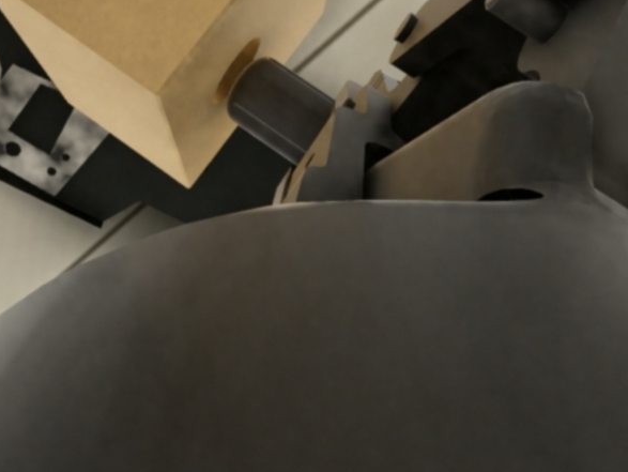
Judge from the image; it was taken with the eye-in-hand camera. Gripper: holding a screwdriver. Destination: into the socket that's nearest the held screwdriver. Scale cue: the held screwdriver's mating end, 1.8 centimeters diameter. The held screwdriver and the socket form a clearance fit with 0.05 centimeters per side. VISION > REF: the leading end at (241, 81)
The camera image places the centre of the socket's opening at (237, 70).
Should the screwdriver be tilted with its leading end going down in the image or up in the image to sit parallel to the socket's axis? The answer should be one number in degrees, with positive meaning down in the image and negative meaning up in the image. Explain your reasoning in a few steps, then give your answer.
Leading end at (241, 81)
20 mm back along its center line: (309, 128)
If it were straight, that would be at (309, 129)
The difference has a component of 0.7 px up in the image
At about 4.2 px/mm, that's 0.7 / 4.2 = 0.2 mm
Its back end leans asin(0.2 / 20) = 1° that way, so its leading end points down in the image
Answer: -1
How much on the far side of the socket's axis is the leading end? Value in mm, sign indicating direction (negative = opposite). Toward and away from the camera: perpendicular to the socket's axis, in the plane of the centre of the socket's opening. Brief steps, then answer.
Leading end at (241, 81), socket at (237, 70)
Gap along the axis ≈ 1.3 mm
Pushed straight in, it lands at (236, 78)
Its miss has a component of 4.2 px away from the camera
Scale that way ≈ 0.88 px/mm
Offset = 4.2 / 0.88 = 4.8 mm
Answer: 4.8
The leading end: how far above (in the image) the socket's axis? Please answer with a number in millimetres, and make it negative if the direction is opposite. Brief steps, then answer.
Leading end at (241, 81), socket at (237, 70)
Gap along the axis ≈ 1.3 mm
Pushed straight in, it lands at (236, 78)
Its miss has a component of 6.5 px down in the image
Scale that way ≈ 4.21 px/mm
Offset = 6.5 / 4.21 = 1.5 mm
Answer: -1.5
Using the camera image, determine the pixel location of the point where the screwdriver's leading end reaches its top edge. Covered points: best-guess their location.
(260, 53)
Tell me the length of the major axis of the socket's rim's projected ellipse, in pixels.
80 px
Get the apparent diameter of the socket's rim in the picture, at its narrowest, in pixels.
17 px
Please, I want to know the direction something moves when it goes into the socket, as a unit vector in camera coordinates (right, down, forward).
[-0.81, -0.57, 0.09]
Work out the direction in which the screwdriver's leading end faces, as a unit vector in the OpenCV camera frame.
[-0.82, -0.57, 0.11]
